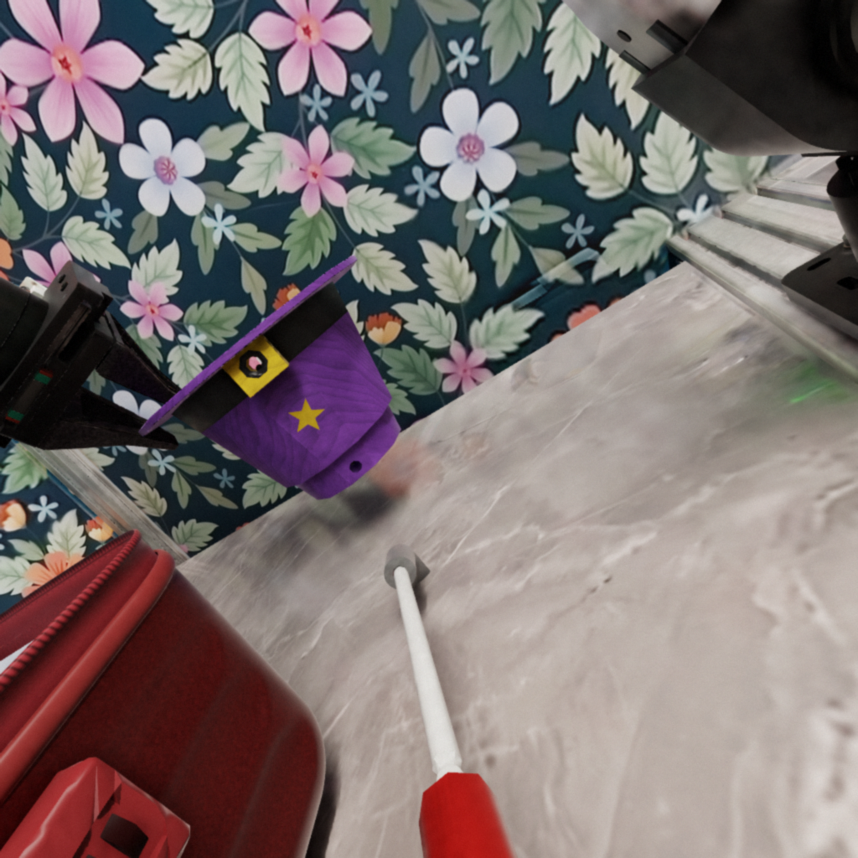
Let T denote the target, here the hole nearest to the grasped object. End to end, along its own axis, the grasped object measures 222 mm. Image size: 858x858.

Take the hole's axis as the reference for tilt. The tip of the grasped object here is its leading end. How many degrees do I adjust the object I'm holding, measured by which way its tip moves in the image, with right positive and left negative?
5°

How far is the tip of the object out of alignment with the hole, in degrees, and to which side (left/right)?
5 degrees, left

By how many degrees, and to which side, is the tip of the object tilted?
5° to the left

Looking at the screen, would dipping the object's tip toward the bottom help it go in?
Yes

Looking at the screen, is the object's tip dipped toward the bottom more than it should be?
No

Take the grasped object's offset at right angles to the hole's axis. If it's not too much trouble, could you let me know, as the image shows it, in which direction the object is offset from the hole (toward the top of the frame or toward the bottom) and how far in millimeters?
Toward the top of the frame, 2.6 mm

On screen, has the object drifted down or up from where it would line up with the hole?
Up

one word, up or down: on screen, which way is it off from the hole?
up
